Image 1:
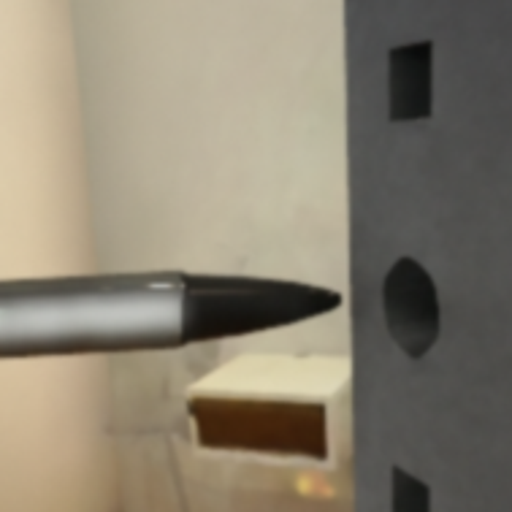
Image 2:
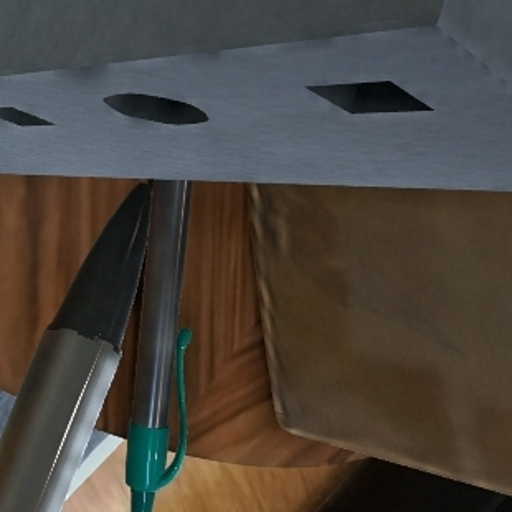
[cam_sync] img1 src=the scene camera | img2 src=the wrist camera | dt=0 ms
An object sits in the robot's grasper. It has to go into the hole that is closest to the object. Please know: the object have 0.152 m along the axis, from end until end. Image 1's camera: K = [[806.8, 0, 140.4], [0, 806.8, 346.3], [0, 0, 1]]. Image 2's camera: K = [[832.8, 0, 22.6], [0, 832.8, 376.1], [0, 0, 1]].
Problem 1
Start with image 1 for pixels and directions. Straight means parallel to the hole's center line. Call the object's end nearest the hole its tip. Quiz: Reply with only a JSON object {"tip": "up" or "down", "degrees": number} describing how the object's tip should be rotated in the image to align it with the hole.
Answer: {"tip": "up", "degrees": 6}
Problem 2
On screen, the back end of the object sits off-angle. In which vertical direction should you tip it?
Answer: Down
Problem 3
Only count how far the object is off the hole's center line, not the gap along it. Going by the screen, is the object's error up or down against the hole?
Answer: The error is up on the screen.
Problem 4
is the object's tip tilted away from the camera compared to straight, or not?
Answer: no
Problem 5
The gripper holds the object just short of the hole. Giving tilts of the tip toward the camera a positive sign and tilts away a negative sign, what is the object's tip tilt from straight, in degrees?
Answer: +14°
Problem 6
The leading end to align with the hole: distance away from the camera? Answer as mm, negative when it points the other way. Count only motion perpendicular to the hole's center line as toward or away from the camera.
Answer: -0.5
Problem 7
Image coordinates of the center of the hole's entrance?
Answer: [409, 308]
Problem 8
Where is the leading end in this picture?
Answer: [339, 299]
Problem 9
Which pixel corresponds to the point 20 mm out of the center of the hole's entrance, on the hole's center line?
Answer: [257, 333]
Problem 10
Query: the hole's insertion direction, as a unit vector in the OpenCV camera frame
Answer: [0.96, -0.16, 0.25]
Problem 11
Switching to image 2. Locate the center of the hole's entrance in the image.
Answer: [155, 109]
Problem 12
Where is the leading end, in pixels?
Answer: [144, 185]
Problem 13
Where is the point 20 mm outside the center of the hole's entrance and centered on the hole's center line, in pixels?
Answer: [116, 285]
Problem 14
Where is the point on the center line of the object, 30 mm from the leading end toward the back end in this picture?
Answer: [45, 438]
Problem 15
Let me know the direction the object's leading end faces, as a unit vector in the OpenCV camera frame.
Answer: [0.37, -0.92, 0.10]
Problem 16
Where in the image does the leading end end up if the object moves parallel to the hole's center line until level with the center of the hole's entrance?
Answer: [162, 106]
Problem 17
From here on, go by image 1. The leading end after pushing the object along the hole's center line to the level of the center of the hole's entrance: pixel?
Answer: [404, 289]
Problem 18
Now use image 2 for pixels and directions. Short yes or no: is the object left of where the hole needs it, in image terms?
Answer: No
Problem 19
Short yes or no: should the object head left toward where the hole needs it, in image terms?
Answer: Yes
